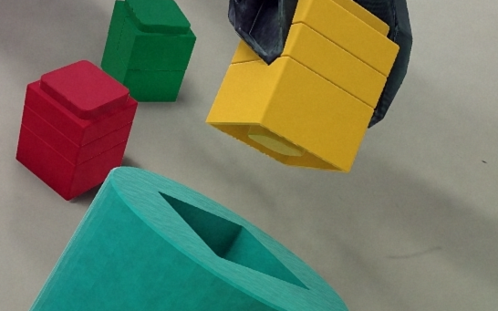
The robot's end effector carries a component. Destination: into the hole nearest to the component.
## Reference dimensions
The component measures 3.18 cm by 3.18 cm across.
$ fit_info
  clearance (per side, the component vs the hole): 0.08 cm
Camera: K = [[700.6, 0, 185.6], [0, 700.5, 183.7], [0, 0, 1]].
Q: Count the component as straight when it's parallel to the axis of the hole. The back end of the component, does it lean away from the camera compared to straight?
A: Yes

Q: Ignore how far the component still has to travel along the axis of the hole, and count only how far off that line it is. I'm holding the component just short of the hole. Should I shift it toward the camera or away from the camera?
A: I should shift it toward the camera.

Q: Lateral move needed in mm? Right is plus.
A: 3.9 mm

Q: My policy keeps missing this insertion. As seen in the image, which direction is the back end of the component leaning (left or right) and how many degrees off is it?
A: Left, 10 degrees

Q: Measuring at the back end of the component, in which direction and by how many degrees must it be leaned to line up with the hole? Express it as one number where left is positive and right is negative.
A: -10°

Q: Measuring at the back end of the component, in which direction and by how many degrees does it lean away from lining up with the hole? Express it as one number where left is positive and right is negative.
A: +10°
